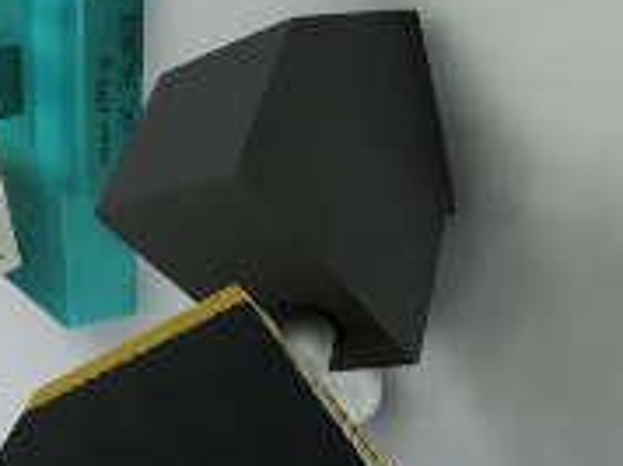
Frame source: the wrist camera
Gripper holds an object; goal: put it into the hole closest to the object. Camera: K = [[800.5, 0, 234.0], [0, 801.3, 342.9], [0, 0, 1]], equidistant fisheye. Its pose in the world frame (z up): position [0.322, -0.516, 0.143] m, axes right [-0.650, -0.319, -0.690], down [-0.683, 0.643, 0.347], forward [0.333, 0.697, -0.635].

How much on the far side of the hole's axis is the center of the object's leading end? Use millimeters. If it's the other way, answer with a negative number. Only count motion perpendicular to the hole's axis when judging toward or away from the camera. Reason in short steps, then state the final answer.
Leading end at [295, 328], hole at [306, 327]
Gap along the axis ≈ 2.0 mm
Pushed straight in, it lands at [298, 318]
Its miss has a component of 6.0 px toward the camera
Scale that way ≈ 2.71 px/mm
Offset = 6.0 / 2.71 = 2.2 mm
Answer: -2.2

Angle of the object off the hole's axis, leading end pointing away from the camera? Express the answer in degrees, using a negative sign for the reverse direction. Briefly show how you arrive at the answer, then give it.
If it were straight, the object would be seen about 62° from end-on
It's seen about 52° from end-on
Its back end leans 62 - 52 = 10° toward the camera, so its leading end points away from the camera
Answer: 10

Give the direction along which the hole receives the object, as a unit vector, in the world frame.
[0.55, -0.33, -0.76]

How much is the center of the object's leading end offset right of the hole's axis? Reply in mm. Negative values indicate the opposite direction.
-1.8

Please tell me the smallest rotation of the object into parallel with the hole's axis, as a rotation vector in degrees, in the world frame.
[-9, -2, -5]

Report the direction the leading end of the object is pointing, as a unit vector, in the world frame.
[0.54, -0.17, -0.82]

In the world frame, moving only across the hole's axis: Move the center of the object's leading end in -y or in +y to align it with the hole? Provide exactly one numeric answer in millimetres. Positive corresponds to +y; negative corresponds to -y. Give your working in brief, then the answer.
Move right ≈ 1.8 mm, along [-0.83, -0.18, -0.52]
Move away from the camera ≈ 2.2 mm, along [0.03, 0.92, -0.38]
y: 1.8 × -0.18 + 2.2 × 0.92 = 1.7 mm
Answer: 1.7
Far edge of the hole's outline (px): [300, 345]
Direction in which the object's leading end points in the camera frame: [0.27, -0.76, 0.59]
